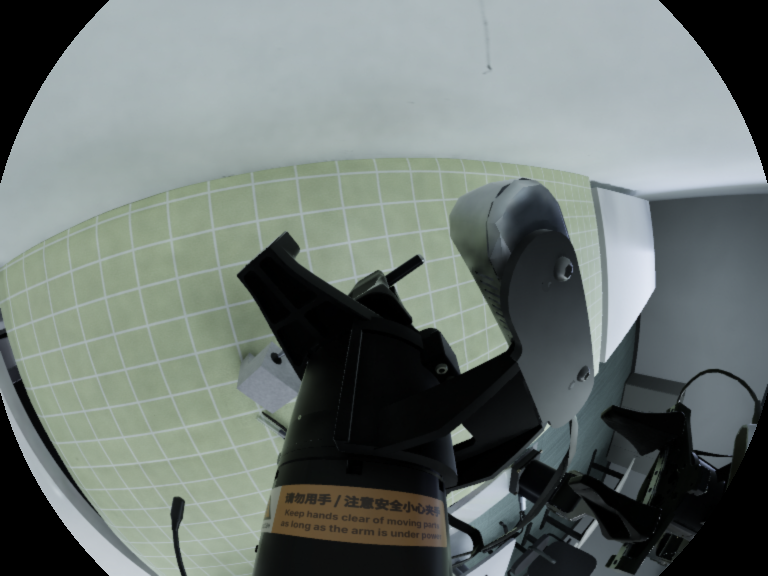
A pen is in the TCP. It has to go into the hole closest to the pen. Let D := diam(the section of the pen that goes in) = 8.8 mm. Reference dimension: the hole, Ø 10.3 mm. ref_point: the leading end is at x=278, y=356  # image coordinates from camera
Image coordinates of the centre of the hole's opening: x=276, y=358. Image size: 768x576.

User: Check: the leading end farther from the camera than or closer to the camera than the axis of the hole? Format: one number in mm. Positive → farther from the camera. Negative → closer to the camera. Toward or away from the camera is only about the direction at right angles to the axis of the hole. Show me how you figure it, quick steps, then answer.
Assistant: Leading end at x=278, y=356, hole at x=276, y=358
Gap along the axis ≈ 3.6 mm
Pushed straight in, it lands at x=276, y=358
Its miss has a component of 0.2 px closer to the camera
Scale that way ≈ 0.74 px/mm
Offset = 0.2 / 0.74 = 0.3 mm
So: -0.3
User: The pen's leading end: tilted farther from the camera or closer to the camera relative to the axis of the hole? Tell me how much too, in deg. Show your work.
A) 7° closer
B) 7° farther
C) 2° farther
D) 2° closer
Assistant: Leading end at x=278, y=356
50 mm back along its center line: x=326, y=323
If it were straight, that would be at x=320, y=319
The difference has a component of 3.4 px farther from the camera
At about 0.59 px/mm, that's 3.4 / 0.59 = 5.8 mm
Its tail end leans asin(5.8 / 50) = 7° that way, so its leading end points closer to the camera
So: A
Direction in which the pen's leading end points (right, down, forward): [-0.82, 0.56, 0.07]
